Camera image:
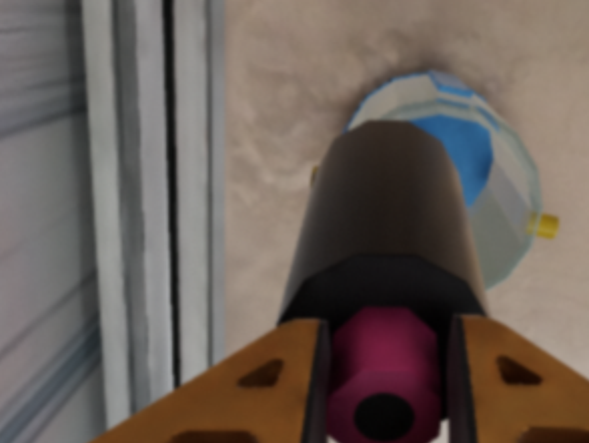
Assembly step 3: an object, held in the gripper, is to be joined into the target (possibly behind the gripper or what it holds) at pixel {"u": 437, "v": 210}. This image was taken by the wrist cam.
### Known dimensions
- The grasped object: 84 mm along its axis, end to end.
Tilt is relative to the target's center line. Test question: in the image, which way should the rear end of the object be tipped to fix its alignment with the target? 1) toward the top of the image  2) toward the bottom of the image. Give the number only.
1

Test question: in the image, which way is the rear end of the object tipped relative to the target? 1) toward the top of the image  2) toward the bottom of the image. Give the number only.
2

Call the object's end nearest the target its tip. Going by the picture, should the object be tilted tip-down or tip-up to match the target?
tip-down

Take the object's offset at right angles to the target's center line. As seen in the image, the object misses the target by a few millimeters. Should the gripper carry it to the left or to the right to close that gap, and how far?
To the right, 12.1 mm

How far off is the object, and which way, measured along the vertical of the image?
7.5 mm toward the top

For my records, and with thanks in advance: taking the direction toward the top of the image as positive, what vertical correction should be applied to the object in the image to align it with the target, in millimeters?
-7.5 mm

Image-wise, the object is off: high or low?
High
